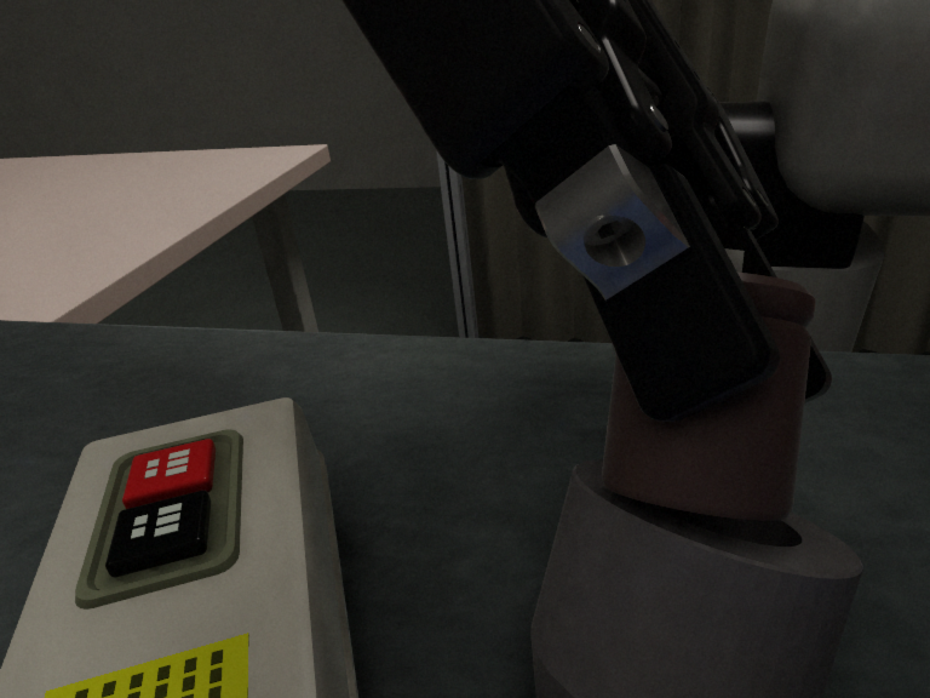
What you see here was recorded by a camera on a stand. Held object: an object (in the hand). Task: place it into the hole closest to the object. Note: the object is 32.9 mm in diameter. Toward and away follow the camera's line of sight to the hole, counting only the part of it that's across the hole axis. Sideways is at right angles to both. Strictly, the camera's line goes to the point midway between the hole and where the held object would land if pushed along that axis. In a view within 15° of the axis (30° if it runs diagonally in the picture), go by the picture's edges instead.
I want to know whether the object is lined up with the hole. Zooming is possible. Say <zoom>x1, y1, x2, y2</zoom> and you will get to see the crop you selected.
<zoom>450, 248, 900, 698</zoom>
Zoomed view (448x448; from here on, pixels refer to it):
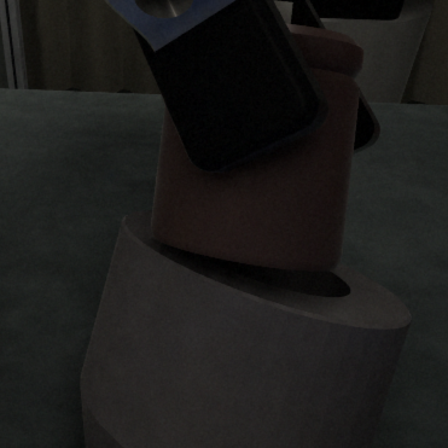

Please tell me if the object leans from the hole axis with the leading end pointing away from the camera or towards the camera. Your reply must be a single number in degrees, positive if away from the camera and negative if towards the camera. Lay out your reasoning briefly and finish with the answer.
If it were straight, the object would be seen about 78° from end-on
It's seen about 82° from end-on
Its back end leans 82 - 78 = 4° away from the camera, so its leading end points towards the camera
=> -4

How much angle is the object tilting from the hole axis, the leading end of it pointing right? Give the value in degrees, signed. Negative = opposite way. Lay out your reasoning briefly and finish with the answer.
Leading end at [240, 249]
10 mm back along its center line: [247, 194]
If it were straight, that would be at [255, 197]
The difference has a component of 9.2 px left
At about 5.88 px/mm, that's 9.2 / 5.88 = 1.6 mm
Its back end leans asin(1.6 / 10) = 9° that way, so its leading end points right
=> 9

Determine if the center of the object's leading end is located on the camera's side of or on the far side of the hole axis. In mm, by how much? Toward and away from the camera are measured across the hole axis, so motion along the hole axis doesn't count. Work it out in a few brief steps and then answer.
Leading end at [240, 249], hole at [257, 258]
Gap along the axis ≈ 3.5 mm
Pushed straight in, it lands at [235, 267]
Its miss has a component of 16.1 px towards the camera
Scale that way ≈ 1.21 px/mm
Offset = 16.1 / 1.21 = 13.3 mm
=> 13.3 mm to the camera's side
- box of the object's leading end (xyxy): [150, 231, 340, 272]
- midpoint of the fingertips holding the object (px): [299, 159]
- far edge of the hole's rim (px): [261, 241]
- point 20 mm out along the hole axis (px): [285, 162]
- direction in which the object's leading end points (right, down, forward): [-0.12, 0.99, -0.04]
